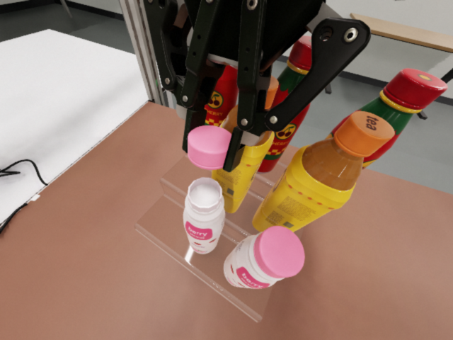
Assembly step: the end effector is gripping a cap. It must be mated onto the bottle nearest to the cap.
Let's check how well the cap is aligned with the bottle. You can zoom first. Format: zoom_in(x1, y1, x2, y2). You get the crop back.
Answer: zoom_in(140, 120, 240, 220)
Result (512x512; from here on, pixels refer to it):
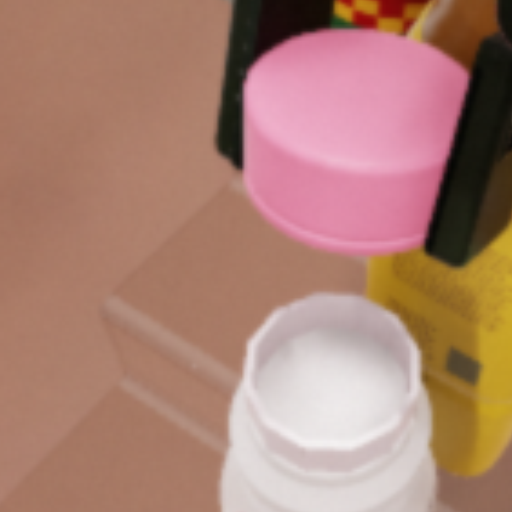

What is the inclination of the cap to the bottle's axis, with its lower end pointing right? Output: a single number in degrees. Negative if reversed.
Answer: -1.4

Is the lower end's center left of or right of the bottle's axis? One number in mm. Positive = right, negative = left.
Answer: 3.2

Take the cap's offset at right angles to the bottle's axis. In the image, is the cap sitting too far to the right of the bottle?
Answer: Yes

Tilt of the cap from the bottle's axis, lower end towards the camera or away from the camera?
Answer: towards

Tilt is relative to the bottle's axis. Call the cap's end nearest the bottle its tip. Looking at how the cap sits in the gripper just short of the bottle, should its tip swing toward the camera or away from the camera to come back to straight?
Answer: Its tip should swing 9.1° away from the camera.

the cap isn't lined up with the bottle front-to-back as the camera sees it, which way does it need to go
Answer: forward, toward the camera

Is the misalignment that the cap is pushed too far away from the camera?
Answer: Yes

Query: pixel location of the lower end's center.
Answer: (359, 179)

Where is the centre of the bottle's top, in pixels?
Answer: (333, 366)

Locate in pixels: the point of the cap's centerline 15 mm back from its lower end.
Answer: (365, 110)

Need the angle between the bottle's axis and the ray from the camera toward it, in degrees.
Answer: 27.2°

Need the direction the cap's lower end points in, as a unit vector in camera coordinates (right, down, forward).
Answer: [-0.14, 0.69, 0.71]

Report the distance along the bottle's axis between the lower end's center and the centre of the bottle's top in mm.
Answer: 30.6 mm

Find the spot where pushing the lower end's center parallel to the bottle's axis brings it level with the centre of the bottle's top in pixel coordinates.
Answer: (353, 274)
